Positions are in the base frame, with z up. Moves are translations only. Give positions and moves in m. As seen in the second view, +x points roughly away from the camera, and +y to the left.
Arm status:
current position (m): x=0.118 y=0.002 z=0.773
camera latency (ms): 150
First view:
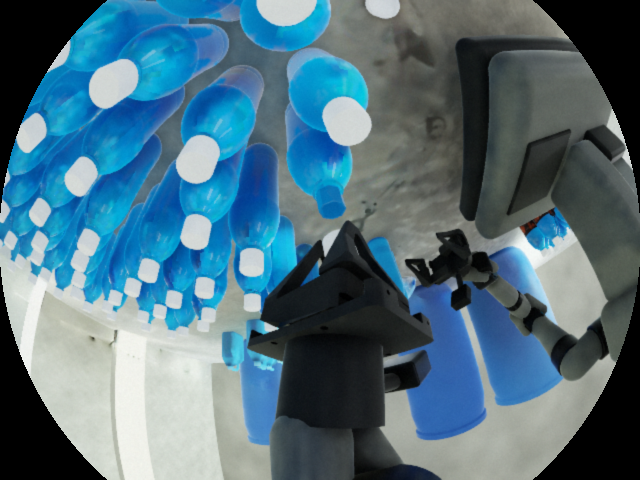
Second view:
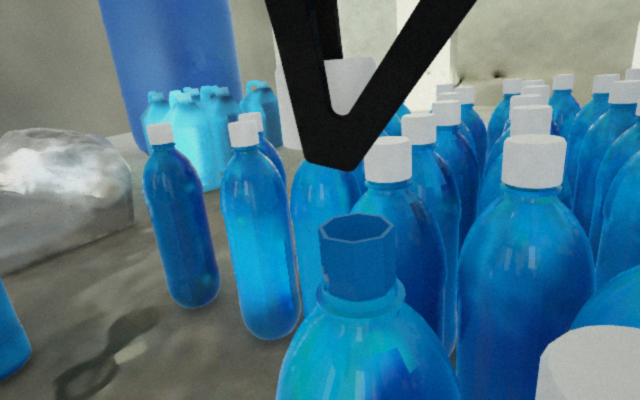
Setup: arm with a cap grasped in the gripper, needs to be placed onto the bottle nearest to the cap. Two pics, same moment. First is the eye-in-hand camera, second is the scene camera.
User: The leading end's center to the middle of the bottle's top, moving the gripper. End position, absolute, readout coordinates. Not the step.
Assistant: x=0.111 y=-0.003 z=0.744
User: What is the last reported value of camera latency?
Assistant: 150 ms
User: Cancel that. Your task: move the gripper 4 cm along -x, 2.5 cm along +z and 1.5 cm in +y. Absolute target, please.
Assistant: x=0.078 y=0.017 z=0.798
